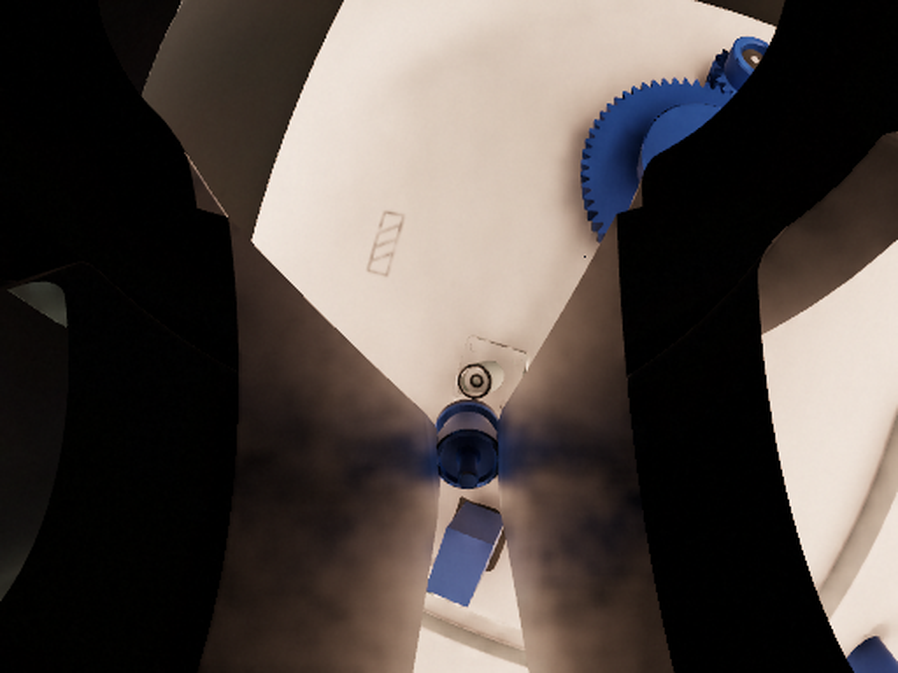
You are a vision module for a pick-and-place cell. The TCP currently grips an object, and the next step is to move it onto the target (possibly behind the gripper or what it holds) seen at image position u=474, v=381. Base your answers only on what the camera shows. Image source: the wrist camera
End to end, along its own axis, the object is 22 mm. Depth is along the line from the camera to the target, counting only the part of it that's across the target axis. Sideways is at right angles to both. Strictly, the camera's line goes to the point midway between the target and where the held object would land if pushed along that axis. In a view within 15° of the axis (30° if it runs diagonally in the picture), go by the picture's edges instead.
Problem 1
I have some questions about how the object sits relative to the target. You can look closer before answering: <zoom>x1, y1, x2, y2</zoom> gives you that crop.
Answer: <zoom>320, 310, 520, 510</zoom>
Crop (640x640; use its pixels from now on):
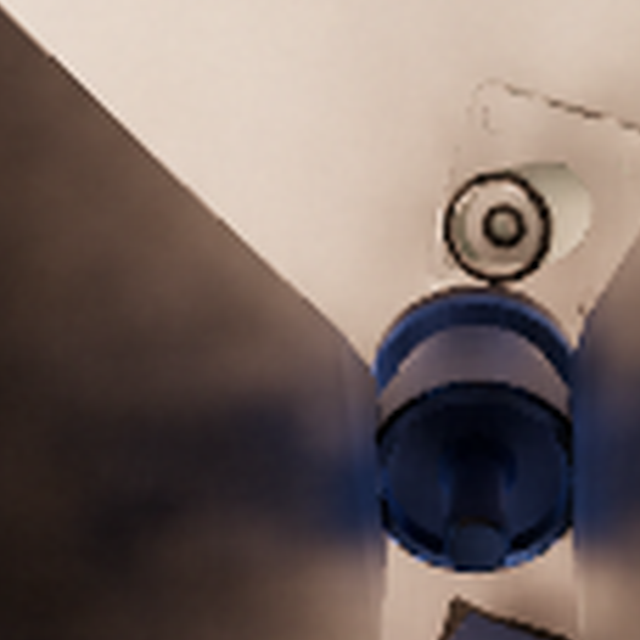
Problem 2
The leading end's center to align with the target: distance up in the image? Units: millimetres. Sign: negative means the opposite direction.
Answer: 8.4
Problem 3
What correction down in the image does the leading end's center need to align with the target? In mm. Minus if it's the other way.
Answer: -8.4
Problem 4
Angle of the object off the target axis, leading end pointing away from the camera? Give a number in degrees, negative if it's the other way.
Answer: 7.6
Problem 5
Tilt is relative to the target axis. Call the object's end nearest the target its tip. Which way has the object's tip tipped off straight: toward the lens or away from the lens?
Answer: Away from the lens, by 7.6°.
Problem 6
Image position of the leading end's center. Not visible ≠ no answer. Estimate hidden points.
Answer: (475, 377)
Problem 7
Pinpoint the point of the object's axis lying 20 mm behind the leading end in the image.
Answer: (476, 524)
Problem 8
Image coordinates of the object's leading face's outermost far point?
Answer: (391, 430)
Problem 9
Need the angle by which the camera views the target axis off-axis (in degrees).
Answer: 16.5 deg
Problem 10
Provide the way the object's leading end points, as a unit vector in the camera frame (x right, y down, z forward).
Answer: [0.04, -0.21, 0.98]
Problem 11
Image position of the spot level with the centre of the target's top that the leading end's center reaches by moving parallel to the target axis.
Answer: (495, 362)
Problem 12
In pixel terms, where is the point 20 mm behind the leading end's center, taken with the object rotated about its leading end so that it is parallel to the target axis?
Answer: (375, 452)
